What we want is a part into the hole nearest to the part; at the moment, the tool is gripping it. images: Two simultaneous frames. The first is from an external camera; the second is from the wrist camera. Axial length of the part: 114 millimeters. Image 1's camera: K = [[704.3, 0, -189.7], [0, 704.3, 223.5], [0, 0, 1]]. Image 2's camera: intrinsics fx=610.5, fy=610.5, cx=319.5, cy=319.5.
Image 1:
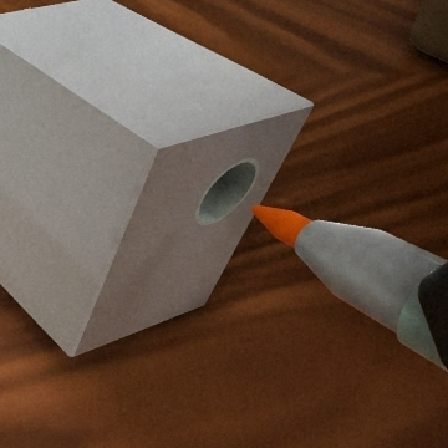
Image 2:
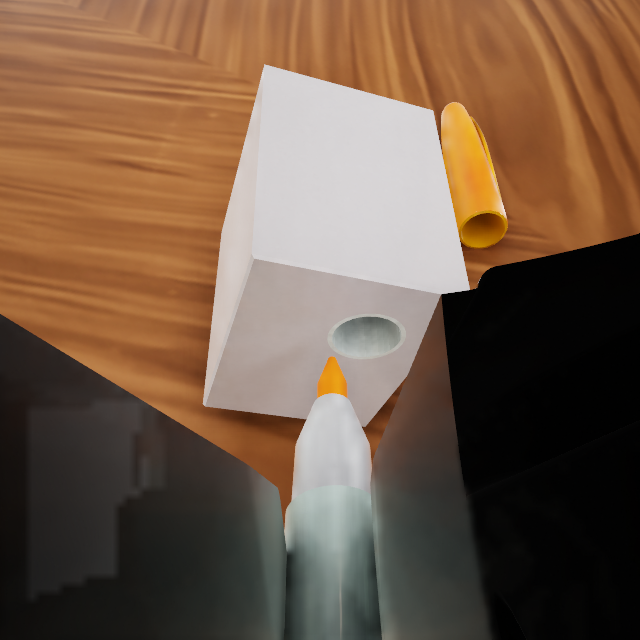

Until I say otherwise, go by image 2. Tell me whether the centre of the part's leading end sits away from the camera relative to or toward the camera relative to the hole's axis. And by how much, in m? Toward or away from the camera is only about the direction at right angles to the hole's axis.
0.0082 m toward
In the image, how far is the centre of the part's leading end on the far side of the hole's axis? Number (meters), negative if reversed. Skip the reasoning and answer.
-0.0082
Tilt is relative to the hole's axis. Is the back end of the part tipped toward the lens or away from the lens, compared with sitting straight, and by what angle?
Toward the lens, 9.9°
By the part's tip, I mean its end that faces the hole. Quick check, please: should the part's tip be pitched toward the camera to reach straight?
Yes
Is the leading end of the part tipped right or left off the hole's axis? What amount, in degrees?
1.1° right
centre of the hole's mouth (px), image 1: (227, 192)
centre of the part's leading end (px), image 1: (252, 207)
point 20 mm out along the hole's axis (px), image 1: (337, 265)
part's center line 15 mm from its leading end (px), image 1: (346, 257)
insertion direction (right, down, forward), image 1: [-0.42, -0.58, 0.69]
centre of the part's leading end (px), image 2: (332, 356)
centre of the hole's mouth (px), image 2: (366, 337)
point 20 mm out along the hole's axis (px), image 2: (374, 446)
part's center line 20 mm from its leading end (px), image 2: (332, 472)
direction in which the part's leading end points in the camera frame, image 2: [0.02, -0.70, 0.72]
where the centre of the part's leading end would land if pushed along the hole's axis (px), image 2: (330, 310)
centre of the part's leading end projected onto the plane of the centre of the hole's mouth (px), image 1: (205, 176)
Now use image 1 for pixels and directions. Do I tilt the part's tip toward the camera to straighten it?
Yes.
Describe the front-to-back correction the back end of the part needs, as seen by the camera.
Leaning away from the camera
